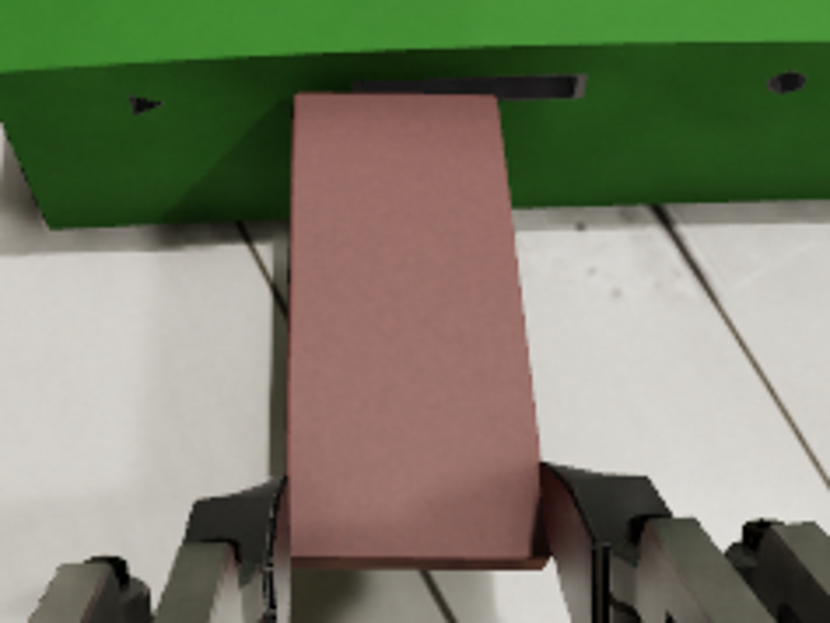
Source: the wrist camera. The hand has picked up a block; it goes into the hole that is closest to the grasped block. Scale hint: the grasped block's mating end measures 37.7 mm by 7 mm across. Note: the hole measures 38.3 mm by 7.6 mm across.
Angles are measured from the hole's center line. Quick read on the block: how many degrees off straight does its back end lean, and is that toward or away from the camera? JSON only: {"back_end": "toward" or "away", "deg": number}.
{"back_end": "toward", "deg": 1.5}

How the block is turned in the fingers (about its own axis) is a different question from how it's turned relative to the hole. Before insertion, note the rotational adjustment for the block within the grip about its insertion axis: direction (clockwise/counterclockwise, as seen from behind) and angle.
Counterclockwise, 5.6°

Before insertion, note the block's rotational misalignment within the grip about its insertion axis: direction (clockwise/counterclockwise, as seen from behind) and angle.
Clockwise, 5.6°

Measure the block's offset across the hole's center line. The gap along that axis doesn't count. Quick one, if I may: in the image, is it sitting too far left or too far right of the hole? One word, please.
left

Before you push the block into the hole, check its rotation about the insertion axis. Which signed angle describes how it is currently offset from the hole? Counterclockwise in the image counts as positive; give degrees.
-5.7°

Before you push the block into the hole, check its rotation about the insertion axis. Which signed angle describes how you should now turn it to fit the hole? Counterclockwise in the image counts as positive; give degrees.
+5.7°
